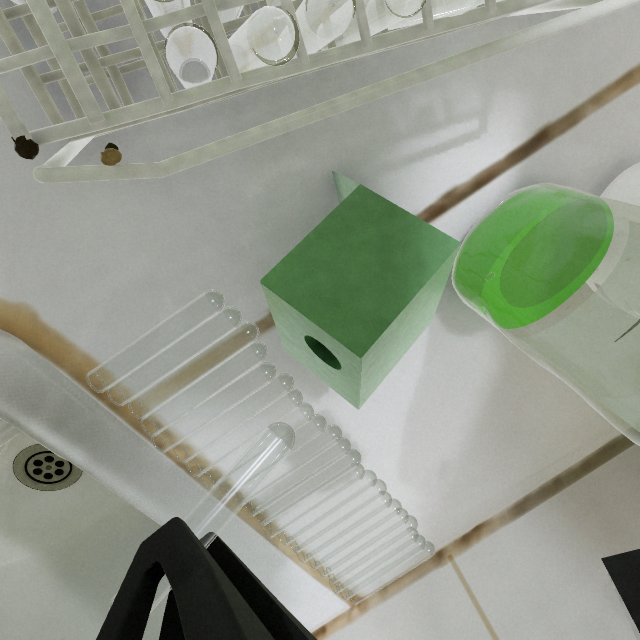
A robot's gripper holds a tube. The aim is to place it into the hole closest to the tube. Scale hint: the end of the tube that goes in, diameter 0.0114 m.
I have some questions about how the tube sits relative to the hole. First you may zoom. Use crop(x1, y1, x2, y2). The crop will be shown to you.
crop(130, 250, 400, 520)
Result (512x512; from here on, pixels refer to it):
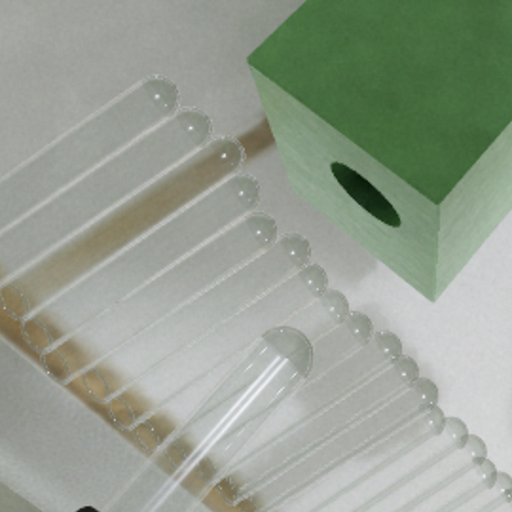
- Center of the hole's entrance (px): (365, 195)
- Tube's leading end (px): (304, 333)
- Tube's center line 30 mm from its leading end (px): (185, 468)
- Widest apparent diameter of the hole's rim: 93 px
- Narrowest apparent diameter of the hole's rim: 24 px
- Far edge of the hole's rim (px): (358, 204)
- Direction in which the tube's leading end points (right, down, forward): [0.66, -0.69, 0.31]
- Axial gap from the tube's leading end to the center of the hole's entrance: 25 mm
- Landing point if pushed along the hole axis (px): (394, 231)
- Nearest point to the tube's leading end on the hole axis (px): (271, 298)
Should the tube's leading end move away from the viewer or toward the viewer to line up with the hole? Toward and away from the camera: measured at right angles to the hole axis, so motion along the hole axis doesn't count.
Toward
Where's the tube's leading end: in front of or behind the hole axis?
Behind
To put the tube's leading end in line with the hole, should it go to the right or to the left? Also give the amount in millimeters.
Left, 9 mm
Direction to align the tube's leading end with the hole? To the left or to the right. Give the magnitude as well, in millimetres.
Left, 9 mm
